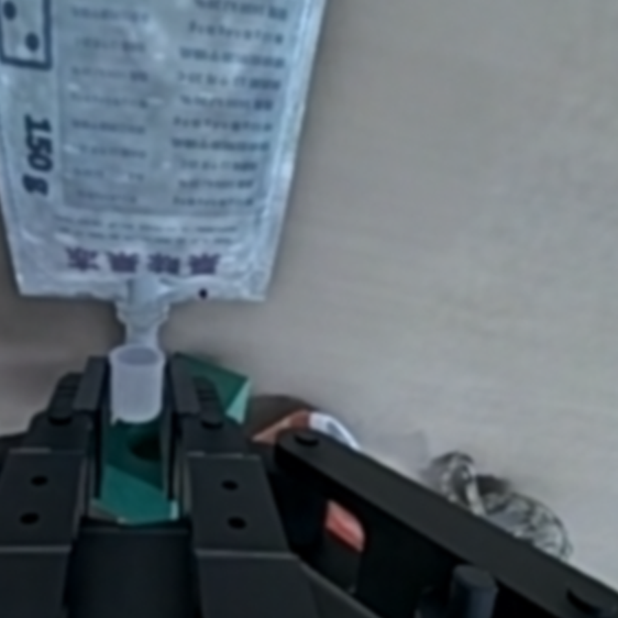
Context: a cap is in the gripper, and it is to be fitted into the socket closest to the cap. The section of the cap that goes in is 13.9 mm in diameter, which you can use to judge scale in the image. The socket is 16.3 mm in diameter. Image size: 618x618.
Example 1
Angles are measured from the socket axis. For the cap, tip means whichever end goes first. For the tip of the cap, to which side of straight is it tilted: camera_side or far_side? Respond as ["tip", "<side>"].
["tip", "camera_side"]

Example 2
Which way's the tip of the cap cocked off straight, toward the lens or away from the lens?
Toward

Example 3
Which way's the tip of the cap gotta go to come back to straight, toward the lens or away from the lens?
Away

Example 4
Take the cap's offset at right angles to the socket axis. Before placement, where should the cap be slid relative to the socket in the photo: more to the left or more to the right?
It should be slid more to the right.

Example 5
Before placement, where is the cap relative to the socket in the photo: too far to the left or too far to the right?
It's too far to the left.

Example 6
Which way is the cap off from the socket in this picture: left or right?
left
